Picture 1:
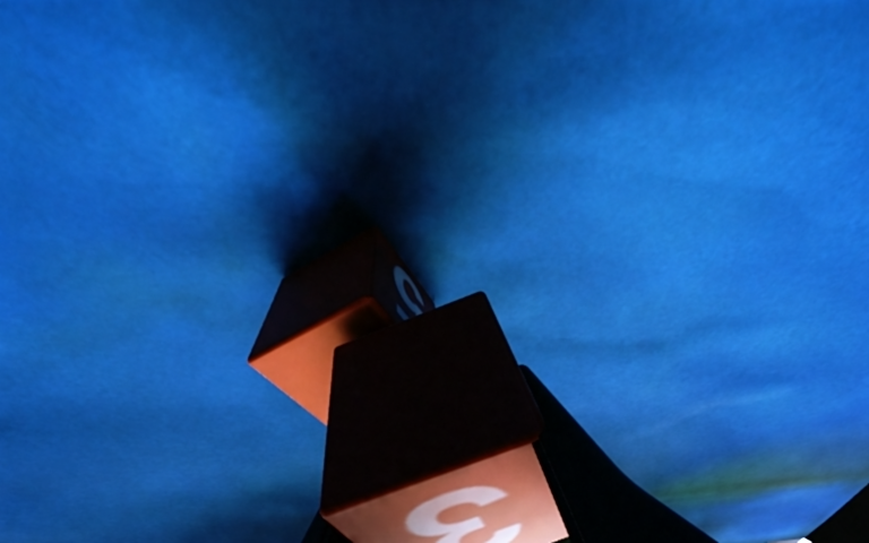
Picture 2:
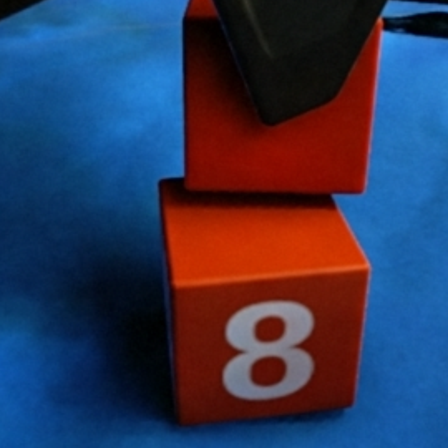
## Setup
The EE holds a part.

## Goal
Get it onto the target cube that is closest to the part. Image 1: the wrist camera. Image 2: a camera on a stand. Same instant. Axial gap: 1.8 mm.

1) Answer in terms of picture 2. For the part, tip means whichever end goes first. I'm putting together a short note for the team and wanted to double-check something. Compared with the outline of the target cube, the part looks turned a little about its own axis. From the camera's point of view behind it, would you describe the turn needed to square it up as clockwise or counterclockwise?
Counterclockwise

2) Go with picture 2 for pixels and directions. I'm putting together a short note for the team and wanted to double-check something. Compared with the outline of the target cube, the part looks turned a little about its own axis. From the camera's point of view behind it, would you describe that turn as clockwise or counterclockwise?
Clockwise

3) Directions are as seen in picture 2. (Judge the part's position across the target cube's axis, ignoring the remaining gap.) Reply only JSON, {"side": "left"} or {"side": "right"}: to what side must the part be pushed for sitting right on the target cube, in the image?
{"side": "left"}
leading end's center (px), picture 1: x=434, y=368
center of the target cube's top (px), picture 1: x=351, y=375

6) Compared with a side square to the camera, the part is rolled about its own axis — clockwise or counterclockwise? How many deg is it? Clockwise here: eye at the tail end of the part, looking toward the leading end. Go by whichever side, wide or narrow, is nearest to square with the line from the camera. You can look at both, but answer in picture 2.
counterclockwise, 3 degrees

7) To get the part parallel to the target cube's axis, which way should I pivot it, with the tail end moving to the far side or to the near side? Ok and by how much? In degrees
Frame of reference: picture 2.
near side, 4 degrees
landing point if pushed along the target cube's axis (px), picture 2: x=270, y=164
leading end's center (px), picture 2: x=270, y=156
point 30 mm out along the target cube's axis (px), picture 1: x=332, y=536
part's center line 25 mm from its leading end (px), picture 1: x=460, y=491
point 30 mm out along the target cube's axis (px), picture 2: x=256, y=42

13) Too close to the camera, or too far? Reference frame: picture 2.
Too far.

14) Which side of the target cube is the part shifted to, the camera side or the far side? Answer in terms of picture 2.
The far side, 17.0 mm.
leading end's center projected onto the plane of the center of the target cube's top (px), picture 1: x=433, y=361
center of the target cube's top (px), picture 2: x=253, y=216

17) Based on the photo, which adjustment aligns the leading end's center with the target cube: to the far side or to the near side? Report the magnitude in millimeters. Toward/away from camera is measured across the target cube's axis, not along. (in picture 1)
far side, 3.6 mm
